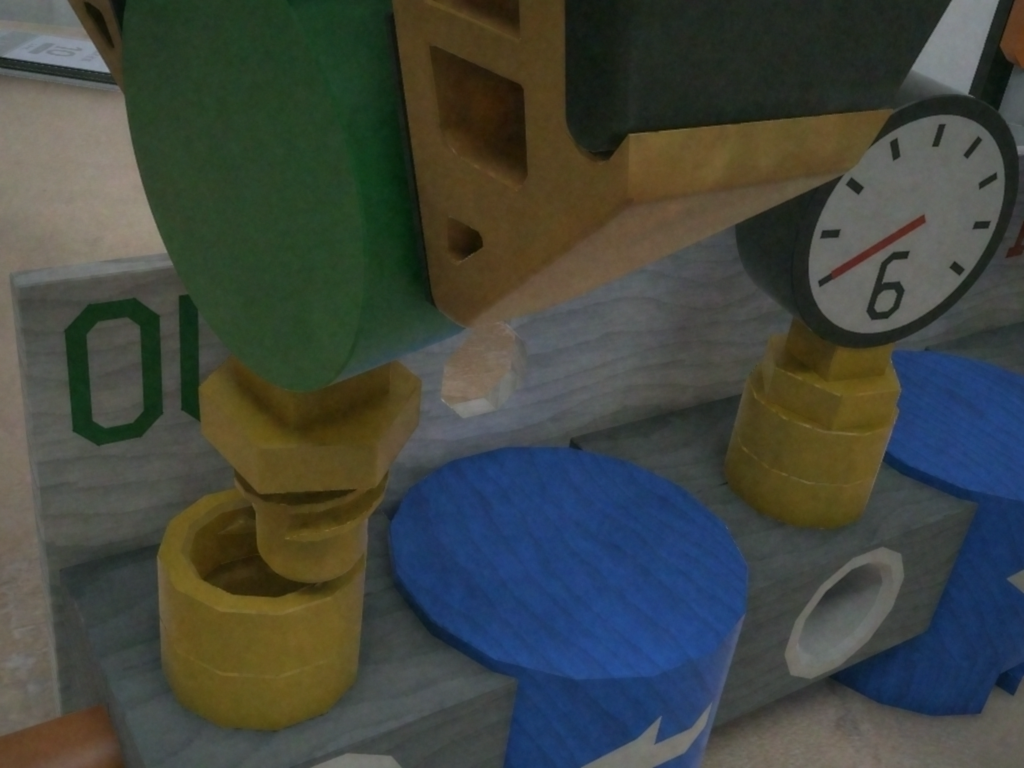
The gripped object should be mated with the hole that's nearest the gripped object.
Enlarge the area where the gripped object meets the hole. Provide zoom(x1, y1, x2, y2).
zoom(160, 190, 710, 740)
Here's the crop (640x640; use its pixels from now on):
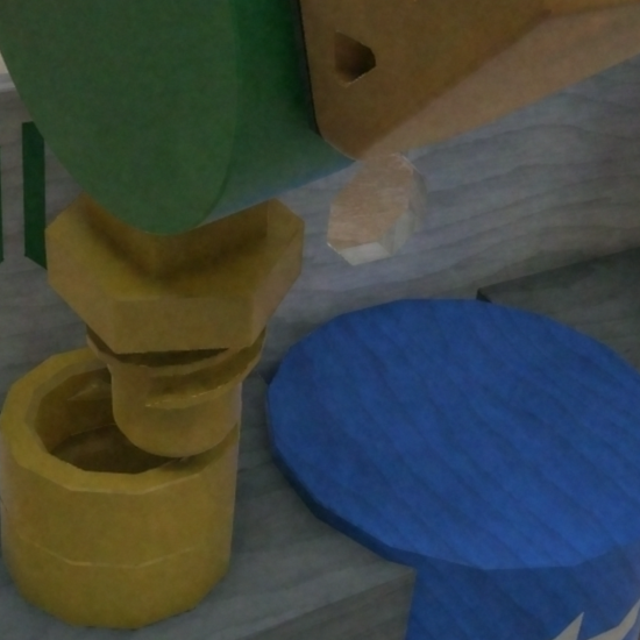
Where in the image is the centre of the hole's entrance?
[123, 411]
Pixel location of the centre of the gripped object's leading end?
[177, 417]
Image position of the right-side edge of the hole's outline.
[213, 412]
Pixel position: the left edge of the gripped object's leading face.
[115, 418]
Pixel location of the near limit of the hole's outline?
[119, 471]
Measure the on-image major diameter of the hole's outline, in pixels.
181
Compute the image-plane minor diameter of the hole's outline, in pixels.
111
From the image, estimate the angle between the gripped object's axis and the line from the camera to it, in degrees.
45
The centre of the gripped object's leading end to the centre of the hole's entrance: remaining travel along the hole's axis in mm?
3.9 mm
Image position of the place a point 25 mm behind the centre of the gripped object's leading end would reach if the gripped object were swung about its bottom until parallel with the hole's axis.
[185, 240]
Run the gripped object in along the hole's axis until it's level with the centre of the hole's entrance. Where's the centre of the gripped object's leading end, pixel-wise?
[176, 443]
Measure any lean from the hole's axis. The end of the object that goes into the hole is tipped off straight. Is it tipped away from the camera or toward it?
away
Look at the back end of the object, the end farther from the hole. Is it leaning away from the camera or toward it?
Toward it
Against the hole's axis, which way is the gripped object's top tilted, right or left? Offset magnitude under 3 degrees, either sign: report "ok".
ok
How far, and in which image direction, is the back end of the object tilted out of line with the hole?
2° to the left
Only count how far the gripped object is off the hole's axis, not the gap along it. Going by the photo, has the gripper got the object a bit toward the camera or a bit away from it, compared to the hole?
A bit toward the camera, 6.0 mm.
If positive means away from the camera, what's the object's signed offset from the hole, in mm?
-6.0 mm
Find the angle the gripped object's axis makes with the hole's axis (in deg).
6
